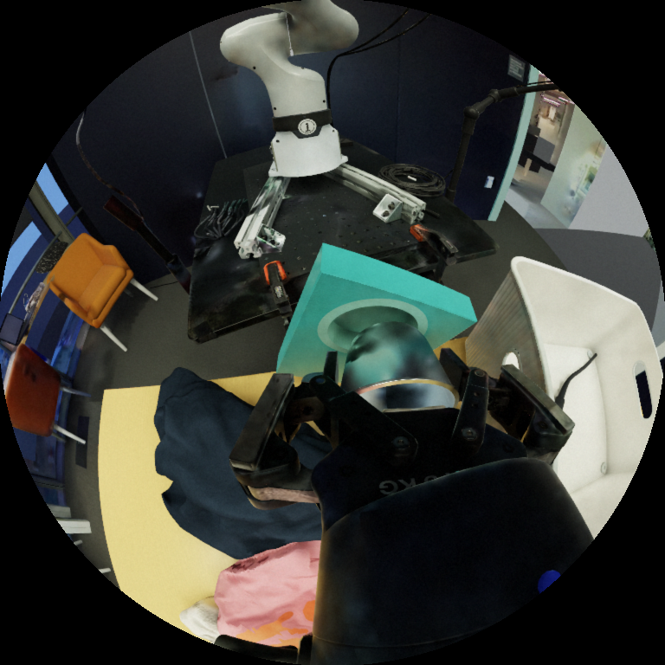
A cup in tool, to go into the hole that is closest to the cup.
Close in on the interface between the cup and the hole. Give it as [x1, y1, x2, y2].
[270, 250, 460, 440]
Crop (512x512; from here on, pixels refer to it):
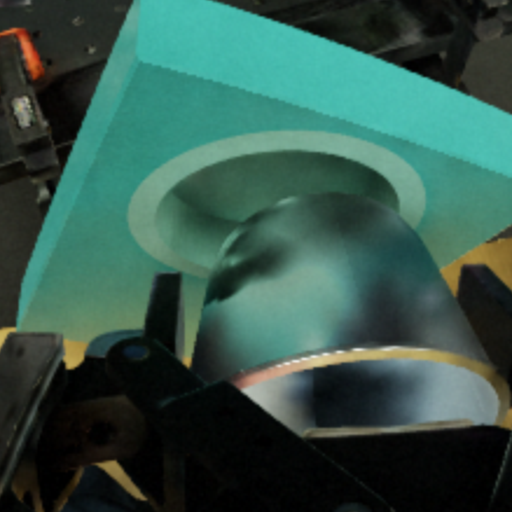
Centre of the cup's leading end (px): [316, 263]
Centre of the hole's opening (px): [277, 223]
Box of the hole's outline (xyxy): [155, 150, 399, 274]
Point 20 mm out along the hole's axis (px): [282, 290]
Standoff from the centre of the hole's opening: 7.4 mm
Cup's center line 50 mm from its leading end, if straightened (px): [328, 439]
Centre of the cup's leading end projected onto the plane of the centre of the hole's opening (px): [313, 240]
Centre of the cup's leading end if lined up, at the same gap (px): [279, 247]
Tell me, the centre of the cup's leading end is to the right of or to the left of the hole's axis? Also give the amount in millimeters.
Right, 9.7 mm
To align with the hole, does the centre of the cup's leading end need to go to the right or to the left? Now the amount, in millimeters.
Left, 9.7 mm
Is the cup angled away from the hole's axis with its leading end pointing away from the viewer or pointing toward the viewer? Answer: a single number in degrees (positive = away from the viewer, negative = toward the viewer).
15
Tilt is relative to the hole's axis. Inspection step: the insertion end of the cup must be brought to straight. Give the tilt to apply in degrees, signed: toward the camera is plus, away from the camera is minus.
15°
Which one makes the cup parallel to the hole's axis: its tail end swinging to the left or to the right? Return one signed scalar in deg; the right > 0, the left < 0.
-3
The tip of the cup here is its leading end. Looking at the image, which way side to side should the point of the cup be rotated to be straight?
Right
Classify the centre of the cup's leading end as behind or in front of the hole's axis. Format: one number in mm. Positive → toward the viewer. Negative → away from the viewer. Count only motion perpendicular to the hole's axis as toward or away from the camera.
-11.8
